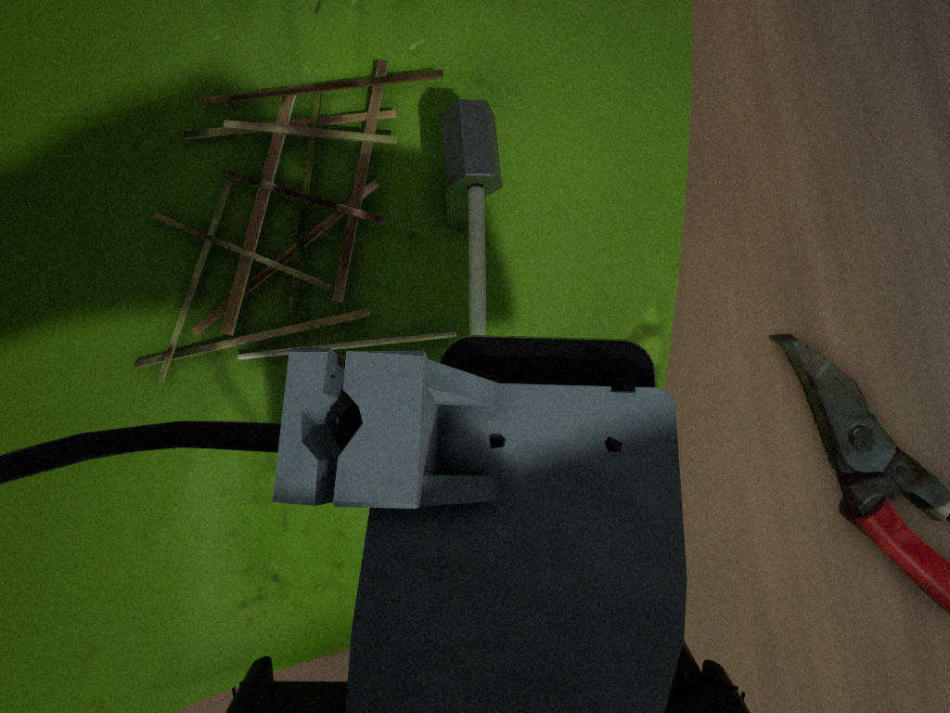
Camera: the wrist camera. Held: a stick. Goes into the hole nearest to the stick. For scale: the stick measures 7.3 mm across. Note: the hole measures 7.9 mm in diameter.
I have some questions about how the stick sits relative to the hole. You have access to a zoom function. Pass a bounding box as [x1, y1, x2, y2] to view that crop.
[410, 140, 550, 280]
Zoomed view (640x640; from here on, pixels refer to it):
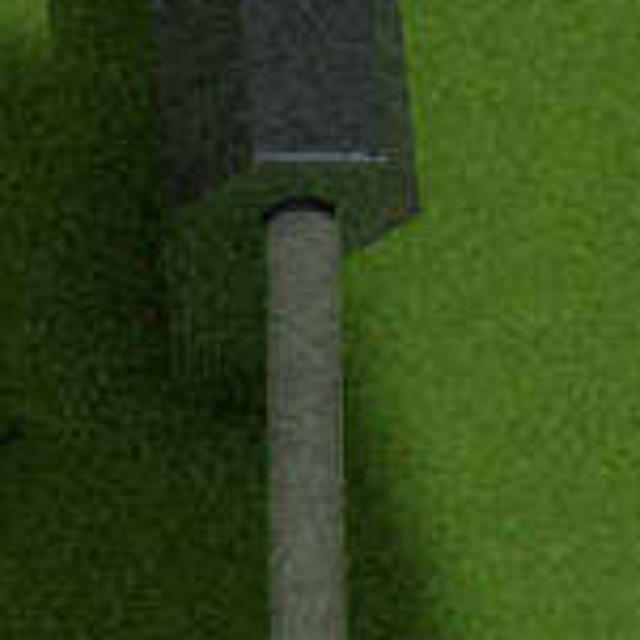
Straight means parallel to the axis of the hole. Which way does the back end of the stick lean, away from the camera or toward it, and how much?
Toward the camera, 5 degrees.
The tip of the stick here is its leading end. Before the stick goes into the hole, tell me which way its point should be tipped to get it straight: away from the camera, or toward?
Toward
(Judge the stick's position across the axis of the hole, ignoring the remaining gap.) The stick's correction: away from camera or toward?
Away from the camera.
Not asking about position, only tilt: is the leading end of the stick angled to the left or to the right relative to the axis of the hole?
Right
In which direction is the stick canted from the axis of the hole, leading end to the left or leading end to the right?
Right
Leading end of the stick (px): [303, 230]
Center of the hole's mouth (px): [298, 215]
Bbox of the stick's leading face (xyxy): [267, 210, 340, 249]
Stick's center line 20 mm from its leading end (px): [305, 411]
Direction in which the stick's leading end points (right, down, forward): [-0.01, -0.98, 0.22]
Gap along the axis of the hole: 5.7 mm
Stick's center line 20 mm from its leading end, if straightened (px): [322, 418]
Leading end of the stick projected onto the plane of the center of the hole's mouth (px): [298, 176]
